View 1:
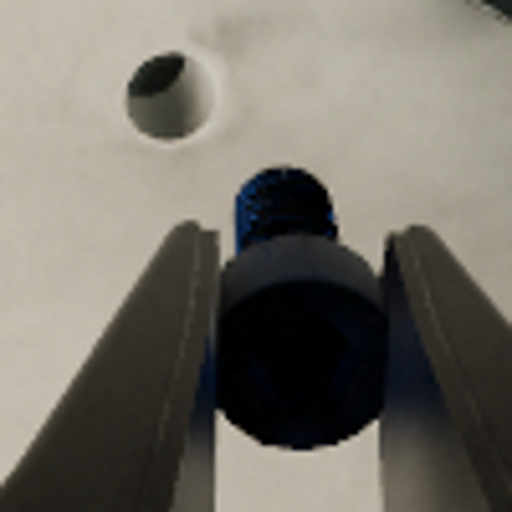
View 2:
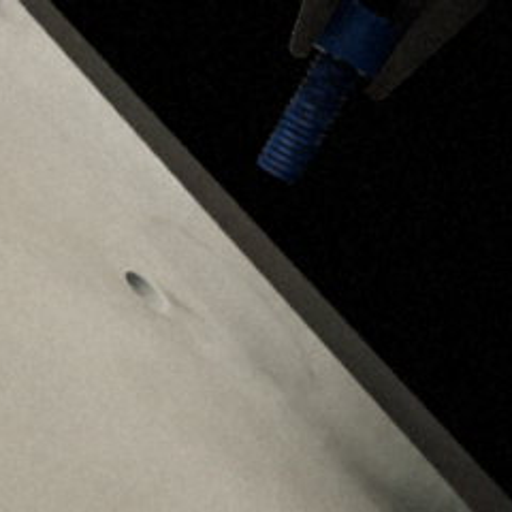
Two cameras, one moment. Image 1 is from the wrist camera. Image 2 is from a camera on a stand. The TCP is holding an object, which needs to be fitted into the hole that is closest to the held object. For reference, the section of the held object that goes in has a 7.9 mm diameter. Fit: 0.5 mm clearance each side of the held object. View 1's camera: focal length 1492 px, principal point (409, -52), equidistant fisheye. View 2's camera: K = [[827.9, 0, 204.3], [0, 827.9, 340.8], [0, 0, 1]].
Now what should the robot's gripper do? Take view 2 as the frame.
Tilt the object's tail end 13.6° to the right, pivoting on its leading end. Move the object 2.5 mm to the left and 0.8 mm nearer to the camera. Then guide it straight in.
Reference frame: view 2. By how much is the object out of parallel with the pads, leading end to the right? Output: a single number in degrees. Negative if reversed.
-2.1
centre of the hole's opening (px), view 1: (171, 97)
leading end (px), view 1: (282, 209)
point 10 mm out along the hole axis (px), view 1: (194, 132)
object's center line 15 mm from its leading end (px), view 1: (292, 286)
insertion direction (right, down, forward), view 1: [-0.35, -0.22, 0.91]
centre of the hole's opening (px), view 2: (146, 289)
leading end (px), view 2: (276, 172)
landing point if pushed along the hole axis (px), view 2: (157, 298)
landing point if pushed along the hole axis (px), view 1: (197, 92)
